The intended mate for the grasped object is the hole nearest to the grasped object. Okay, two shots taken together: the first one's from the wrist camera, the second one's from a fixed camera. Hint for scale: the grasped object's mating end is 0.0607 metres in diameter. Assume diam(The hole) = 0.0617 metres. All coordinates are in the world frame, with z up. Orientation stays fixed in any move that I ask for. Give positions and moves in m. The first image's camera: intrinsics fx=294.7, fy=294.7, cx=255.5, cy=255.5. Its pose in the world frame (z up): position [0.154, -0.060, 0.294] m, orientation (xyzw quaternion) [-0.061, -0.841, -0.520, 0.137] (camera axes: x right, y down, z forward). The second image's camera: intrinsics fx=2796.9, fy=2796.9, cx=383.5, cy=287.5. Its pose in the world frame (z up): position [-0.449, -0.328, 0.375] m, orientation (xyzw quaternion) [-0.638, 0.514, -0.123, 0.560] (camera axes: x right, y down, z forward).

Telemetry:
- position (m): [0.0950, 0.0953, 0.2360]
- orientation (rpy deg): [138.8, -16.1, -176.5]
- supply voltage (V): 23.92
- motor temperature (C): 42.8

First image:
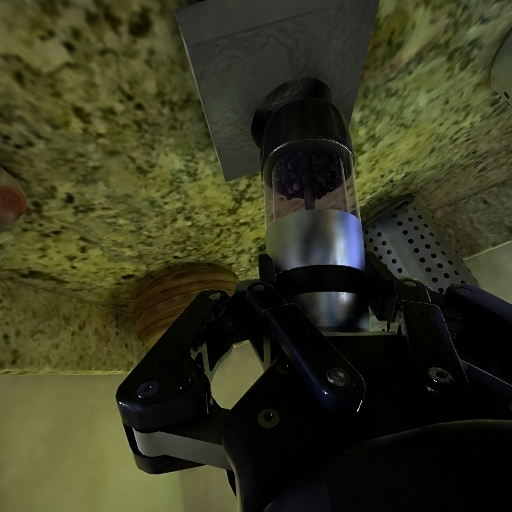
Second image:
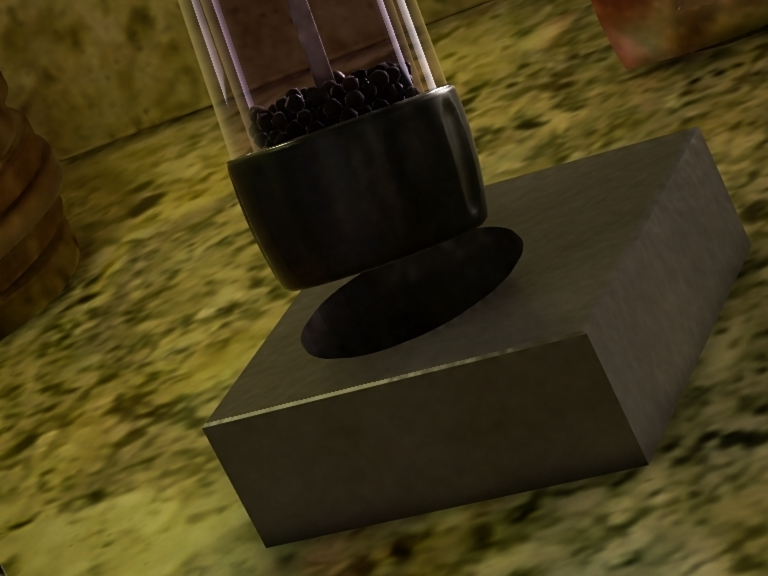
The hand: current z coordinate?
0.2360 m
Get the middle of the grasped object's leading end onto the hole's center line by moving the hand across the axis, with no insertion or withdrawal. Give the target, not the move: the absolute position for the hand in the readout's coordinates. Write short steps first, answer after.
Now at [0.0950, 0.0953, 0.2360]
Move by [0.0035, 0.0006, 0.0000]
x: 0.0950 + 0.0035 = 0.0985
y: 0.0953 + 0.0006 = 0.0959
z: 0.2360 + 0.0000 = 0.2360
So: [0.0985, 0.0959, 0.2360]
